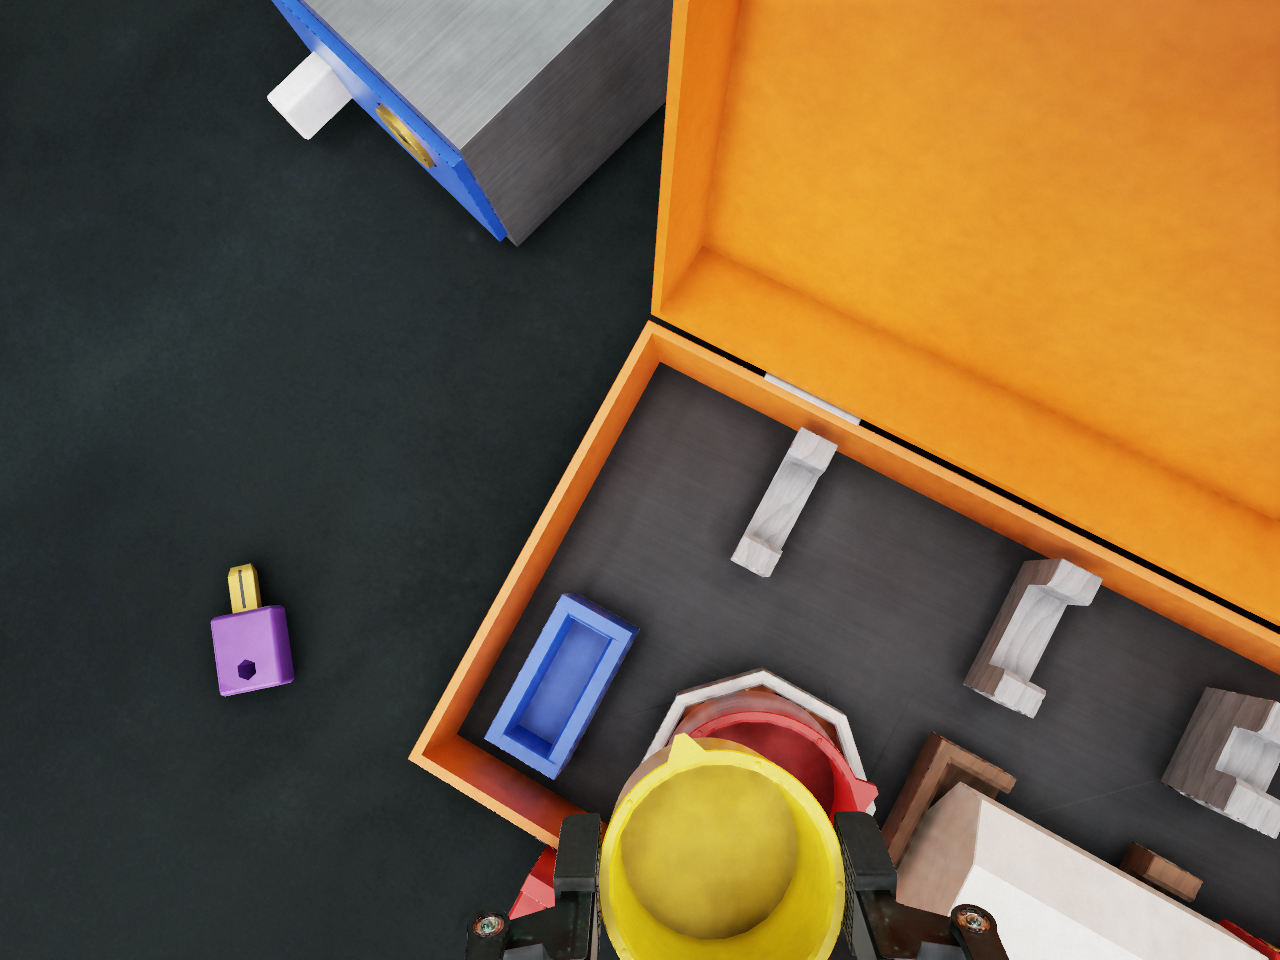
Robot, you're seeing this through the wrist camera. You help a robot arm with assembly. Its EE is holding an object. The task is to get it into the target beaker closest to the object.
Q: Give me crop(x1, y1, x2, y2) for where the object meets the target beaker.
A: crop(440, 490, 910, 960)
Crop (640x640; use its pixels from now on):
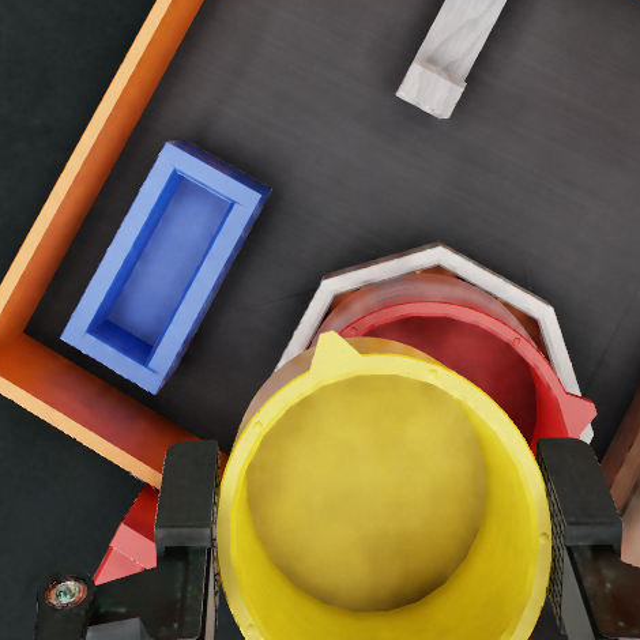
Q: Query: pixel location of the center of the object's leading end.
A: (364, 476)
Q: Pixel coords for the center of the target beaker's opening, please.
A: (431, 451)
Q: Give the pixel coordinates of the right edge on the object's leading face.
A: (498, 471)
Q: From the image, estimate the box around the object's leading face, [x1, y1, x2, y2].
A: [231, 336, 499, 625]
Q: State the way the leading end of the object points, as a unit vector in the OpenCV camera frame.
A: [0.02, 0.25, 0.97]
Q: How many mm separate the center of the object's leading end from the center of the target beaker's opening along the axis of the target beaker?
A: 14.7 mm
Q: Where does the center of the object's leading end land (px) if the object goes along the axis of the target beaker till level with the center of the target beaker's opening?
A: (365, 453)
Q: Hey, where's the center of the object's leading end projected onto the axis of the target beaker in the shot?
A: (435, 475)
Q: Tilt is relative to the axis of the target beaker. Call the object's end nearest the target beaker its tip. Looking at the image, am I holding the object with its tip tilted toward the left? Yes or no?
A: Yes
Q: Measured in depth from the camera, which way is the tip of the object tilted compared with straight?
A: Away from the camera
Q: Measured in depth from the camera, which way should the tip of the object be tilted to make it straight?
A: Toward the camera
